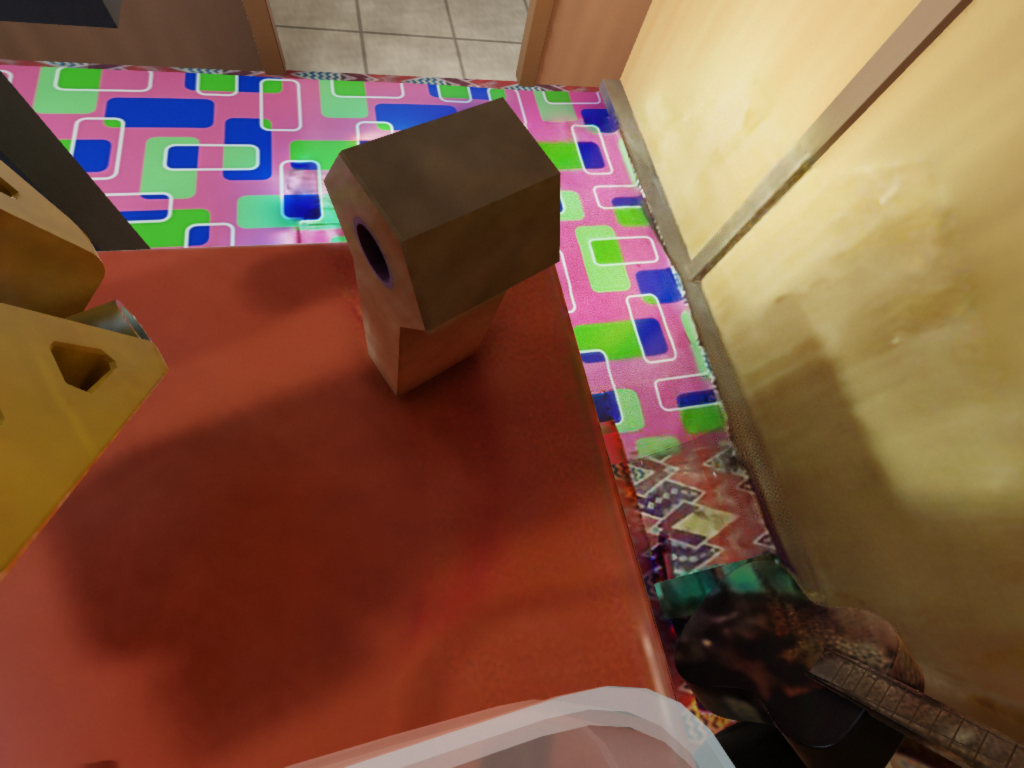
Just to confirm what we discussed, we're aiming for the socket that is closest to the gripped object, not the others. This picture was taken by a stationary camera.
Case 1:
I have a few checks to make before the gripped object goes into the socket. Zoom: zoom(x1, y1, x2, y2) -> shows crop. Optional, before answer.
zoom(70, 80, 470, 480)
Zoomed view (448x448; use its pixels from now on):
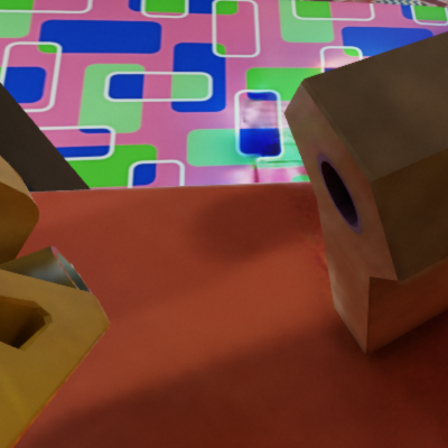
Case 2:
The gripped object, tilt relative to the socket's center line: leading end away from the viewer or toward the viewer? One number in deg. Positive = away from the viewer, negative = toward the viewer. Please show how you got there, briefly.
If it were straight, the gripped object would be seen about 100° from end-on
It's seen about 98° from end-on
Its tail end leans 100 - 98 = 2° toward the viewer, so its leading end points away from the viewer
=> 2
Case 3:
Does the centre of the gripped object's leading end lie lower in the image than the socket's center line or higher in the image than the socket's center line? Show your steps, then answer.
Leading end at (75, 276), socket at (339, 194)
Gap along the axis ≈ 33.0 mm
Pushed straight in, it lands at (327, 172)
Its miss has a component of 25.1 px toward the top of the picture
Scale that way ≈ 7.53 px/mm
Offset = 25.1 / 7.53 = 3.3 mm
=> Higher
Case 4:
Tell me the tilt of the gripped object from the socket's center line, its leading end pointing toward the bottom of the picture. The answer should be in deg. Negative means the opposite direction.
1
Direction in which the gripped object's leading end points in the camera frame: [0.77, -0.49, 0.40]
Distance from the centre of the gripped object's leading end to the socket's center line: 3.3 mm
